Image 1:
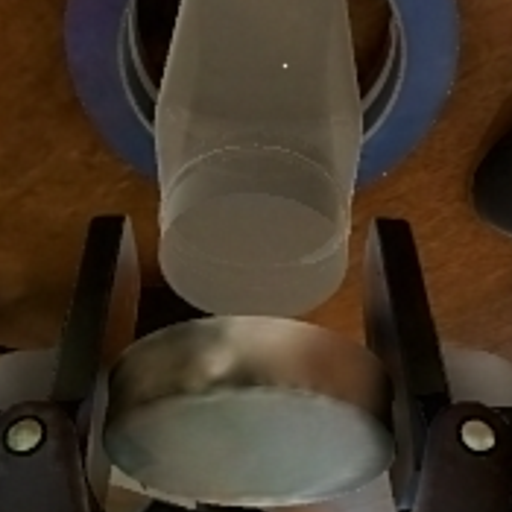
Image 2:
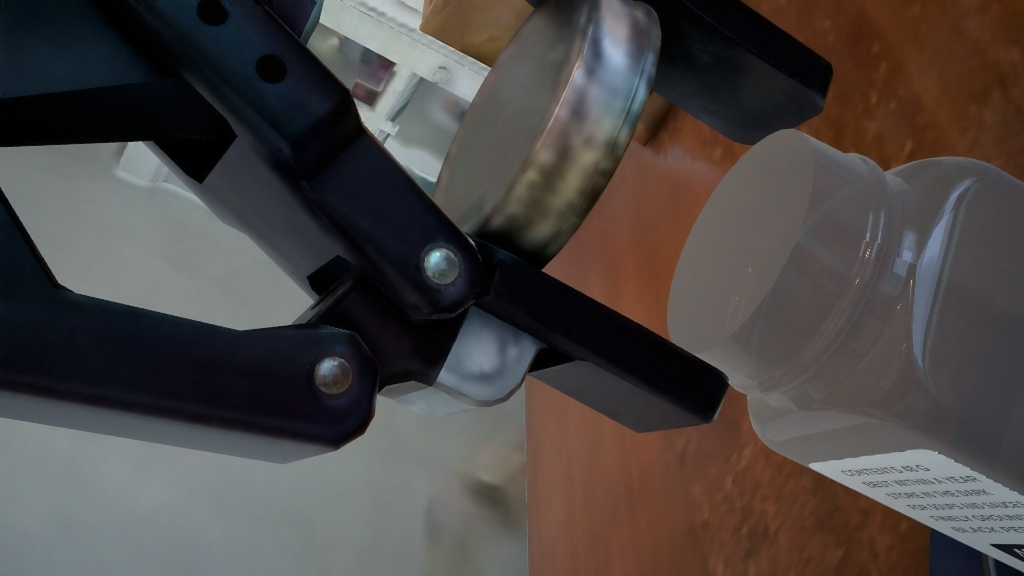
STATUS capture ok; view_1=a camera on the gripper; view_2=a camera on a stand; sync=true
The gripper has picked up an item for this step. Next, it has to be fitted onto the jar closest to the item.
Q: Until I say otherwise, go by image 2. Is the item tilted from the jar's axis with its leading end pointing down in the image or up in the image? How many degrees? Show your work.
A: Leading end at (567, 149)
10 mm back along its center line: (507, 115)
If it were straight, that would be at (506, 116)
The difference has a component of 2.1 px up in the image
At about 7.27 px/mm, that's 2.1 / 7.27 = 0.3 mm
Its back end leans asin(0.3 / 10) = 2° that way, so its leading end points down in the image
=> 2° down
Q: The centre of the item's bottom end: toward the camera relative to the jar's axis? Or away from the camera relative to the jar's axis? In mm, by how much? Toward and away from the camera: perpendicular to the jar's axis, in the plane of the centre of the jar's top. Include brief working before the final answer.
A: Image 2: leading end at (567, 149), jar at (735, 239)
Image 1: leading end at (250, 393), jar at (253, 265)
Let g be the gap along the axis, d the offset away from image 2's camera, and s the offset downward in image 2
s ≈ -0.3 mm
In image 2 it looks 26.5 mm out along the axis: 0.93 g + 0.38 d = 26.5
In image 1 it looks 20.7 mm out along the axis: 0.74 g - 0.61 d - 0.29 s = 20.7
Solving: g = 28.3 mm, d = 0.5 mm
=> 0.5 mm away
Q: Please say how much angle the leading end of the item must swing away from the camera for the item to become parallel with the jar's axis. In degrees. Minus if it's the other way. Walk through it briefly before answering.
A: If it were straight, the item would be seen about 76° from end-on
It's seen about 73° from end-on
Its back end leans 76 - 73 = 3° toward the camera, so its leading end points away from the camera
=> -3
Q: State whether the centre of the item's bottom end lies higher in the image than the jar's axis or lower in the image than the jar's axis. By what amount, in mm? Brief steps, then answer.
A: Leading end at (567, 149), jar at (735, 239)
Gap along the axis ≈ 28.4 mm
Pushed straight on, it lands at (734, 237)
Its miss has a component of 1.9 px up in the image
Scale that way ≈ 6.9 px/mm
Offset = 1.9 / 6.9 = 0.3 mm
=> 0.3 mm higher
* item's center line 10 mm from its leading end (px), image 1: (248, 453)
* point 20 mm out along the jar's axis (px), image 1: (249, 351)
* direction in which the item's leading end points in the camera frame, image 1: [0.02, -0.75, 0.66]
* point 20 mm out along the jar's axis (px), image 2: (618, 178)
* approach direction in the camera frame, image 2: [0.87, 0.43, 0.25]
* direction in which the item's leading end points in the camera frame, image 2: [0.84, 0.44, 0.31]
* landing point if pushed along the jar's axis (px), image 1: (255, 263)
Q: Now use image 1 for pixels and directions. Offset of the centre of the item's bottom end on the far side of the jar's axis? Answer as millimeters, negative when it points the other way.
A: -0.4
